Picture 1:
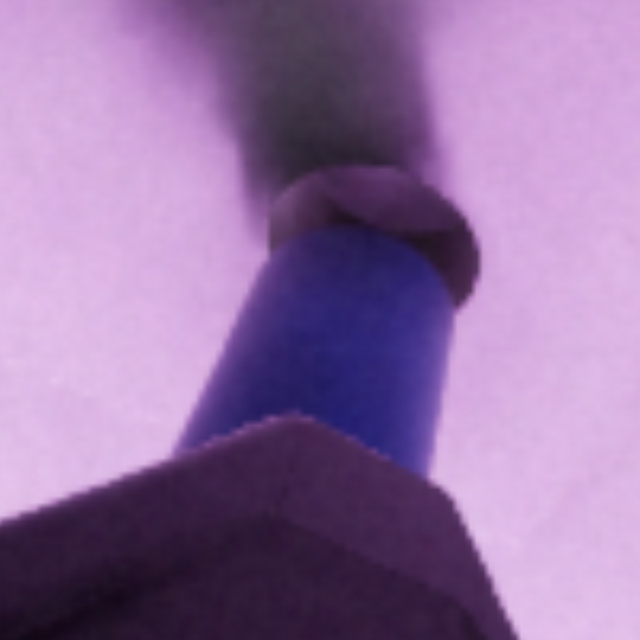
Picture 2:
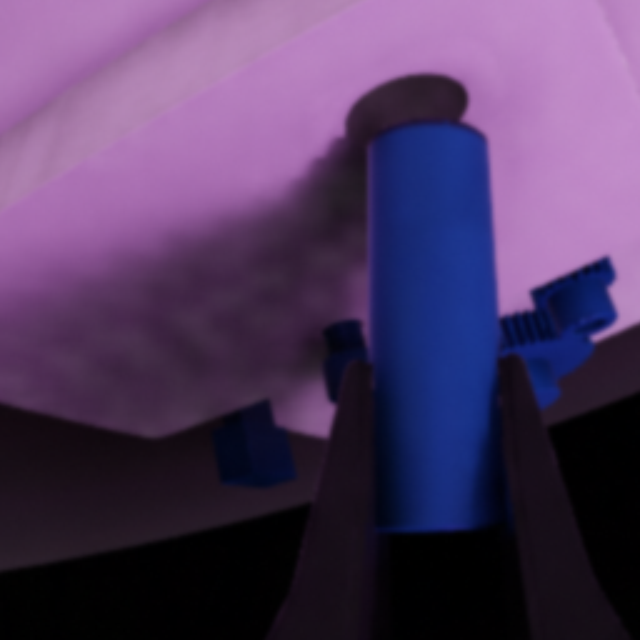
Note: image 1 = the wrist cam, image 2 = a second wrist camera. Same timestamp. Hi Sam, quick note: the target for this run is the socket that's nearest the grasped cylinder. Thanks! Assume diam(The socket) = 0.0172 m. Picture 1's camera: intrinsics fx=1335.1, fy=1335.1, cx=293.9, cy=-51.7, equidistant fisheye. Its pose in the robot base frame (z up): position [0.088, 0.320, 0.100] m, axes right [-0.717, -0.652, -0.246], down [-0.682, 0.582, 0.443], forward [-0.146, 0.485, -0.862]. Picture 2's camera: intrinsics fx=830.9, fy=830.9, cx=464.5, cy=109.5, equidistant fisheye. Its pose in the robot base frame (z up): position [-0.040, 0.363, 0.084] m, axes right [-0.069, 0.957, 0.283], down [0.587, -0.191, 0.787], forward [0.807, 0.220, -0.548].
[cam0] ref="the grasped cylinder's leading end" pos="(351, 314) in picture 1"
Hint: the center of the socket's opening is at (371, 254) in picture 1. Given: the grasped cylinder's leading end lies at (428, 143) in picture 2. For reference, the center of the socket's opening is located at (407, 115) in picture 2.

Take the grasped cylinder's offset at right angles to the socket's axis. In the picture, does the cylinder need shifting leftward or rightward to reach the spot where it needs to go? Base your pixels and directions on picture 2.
It needs shifting leftward.
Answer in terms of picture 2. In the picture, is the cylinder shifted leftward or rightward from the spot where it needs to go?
It's shifted rightward.
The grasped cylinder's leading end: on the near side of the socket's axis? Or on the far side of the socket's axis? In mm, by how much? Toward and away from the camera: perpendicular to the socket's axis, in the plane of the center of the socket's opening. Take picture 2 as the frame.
near side, 0.5 mm
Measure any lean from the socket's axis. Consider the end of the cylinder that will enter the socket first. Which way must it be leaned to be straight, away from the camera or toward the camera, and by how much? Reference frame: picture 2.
Away from the camera, 5°
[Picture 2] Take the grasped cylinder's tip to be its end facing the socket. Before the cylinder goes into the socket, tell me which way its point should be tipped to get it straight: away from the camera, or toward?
Away
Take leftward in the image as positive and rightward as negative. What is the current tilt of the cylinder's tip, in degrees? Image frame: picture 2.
-14°
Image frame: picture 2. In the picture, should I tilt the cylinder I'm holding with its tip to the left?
Yes
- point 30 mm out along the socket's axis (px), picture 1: (275, 546)
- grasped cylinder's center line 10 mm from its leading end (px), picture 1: (331, 378)
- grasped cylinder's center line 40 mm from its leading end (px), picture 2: (438, 450)
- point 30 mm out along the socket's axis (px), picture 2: (470, 314)
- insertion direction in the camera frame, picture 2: [-0.28, -0.79, 0.55]
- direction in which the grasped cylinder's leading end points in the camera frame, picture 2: [-0.05, -0.88, 0.48]
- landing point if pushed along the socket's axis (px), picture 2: (417, 110)
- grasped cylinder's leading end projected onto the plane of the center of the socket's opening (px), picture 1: (366, 267)
